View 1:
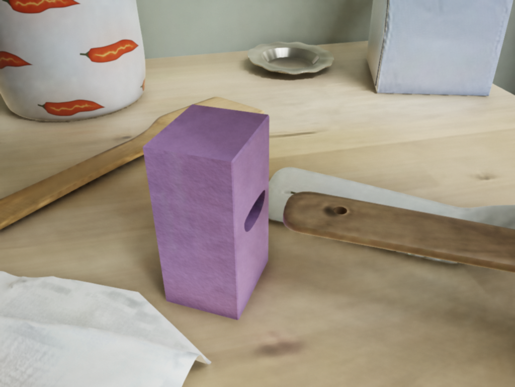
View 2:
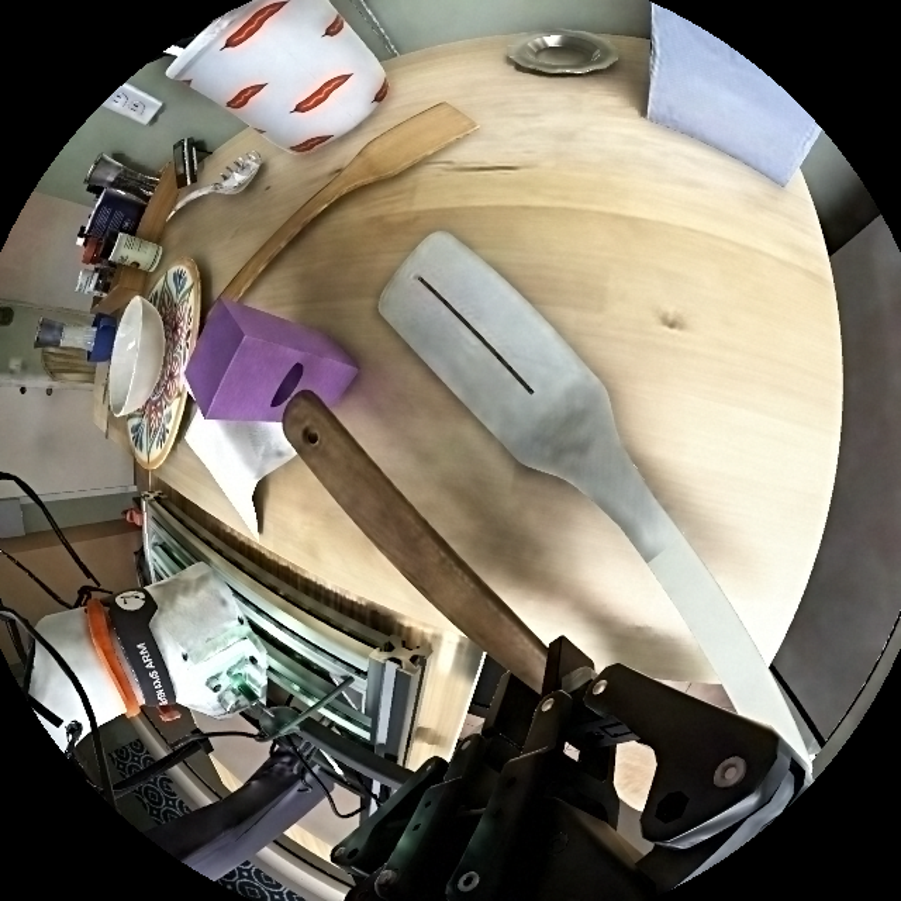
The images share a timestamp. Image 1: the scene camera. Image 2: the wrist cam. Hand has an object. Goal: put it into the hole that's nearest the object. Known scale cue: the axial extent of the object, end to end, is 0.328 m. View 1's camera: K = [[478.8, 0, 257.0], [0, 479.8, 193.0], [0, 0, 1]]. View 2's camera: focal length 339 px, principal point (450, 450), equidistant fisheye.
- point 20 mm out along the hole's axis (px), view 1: (296, 220)
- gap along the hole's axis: 15.3 mm
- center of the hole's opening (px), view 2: (288, 386)
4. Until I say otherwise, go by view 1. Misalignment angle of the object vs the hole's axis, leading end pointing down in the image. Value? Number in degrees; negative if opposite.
0
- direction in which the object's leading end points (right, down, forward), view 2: [-0.69, -0.68, 0.22]
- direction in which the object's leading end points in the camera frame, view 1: [-0.95, -0.17, 0.27]
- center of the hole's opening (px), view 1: (255, 212)
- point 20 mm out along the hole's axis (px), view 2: (306, 410)
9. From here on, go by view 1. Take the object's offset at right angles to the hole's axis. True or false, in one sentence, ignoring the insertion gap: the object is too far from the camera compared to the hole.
False, it is not too far from the camera.
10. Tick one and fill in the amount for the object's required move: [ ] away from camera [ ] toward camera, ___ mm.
Away from camera, 3.6 mm
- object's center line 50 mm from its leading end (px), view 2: (353, 477)
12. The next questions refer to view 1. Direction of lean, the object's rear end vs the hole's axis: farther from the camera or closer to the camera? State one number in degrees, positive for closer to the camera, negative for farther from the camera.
-1
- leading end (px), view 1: (286, 209)
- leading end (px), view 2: (294, 404)
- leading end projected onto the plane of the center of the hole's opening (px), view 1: (254, 203)
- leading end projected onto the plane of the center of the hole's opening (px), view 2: (280, 385)
